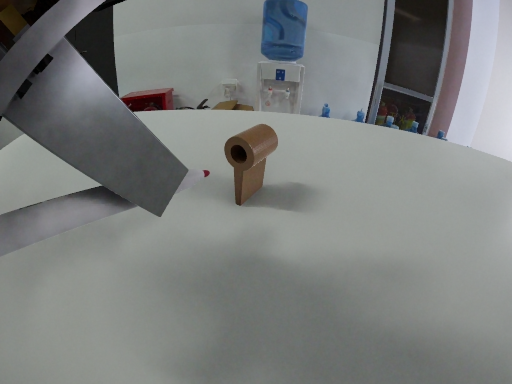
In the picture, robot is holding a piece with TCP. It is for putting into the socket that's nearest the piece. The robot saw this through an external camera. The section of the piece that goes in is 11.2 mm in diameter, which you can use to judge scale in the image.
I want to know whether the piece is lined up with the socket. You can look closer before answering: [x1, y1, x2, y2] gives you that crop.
[170, 130, 280, 240]
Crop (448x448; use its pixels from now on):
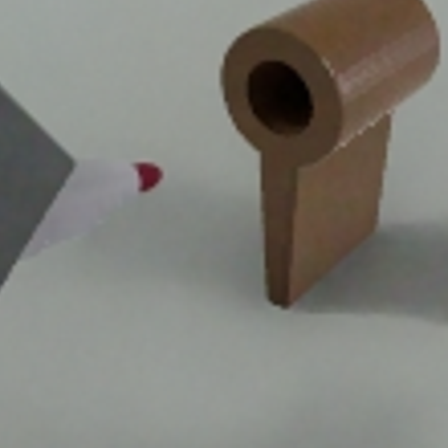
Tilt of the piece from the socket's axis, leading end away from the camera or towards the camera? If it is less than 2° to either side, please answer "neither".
Away
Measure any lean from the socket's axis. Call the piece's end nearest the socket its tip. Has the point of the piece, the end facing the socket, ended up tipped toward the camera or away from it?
Away from it
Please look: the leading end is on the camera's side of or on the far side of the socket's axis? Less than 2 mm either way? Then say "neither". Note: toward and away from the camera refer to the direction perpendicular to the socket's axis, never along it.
Far side
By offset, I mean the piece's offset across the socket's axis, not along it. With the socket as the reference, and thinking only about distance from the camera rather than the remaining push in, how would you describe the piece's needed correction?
Closer to the camera
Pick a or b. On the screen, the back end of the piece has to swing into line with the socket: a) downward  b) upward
a
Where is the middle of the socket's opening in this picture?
[279, 98]
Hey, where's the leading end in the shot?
[159, 173]
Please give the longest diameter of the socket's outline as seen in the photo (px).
82
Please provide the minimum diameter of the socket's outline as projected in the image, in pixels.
60
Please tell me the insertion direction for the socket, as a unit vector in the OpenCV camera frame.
[0.53, -0.47, 0.71]
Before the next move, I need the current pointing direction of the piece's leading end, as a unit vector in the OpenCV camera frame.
[0.49, -0.23, 0.84]
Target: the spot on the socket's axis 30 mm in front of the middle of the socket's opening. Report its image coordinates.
[149, 178]
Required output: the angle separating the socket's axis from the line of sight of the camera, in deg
43
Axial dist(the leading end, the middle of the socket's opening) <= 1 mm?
No
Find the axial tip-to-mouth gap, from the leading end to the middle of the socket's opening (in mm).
24
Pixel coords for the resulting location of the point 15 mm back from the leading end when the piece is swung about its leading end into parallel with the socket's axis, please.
[85, 220]
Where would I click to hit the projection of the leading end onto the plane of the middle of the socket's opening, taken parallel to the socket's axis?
[261, 110]
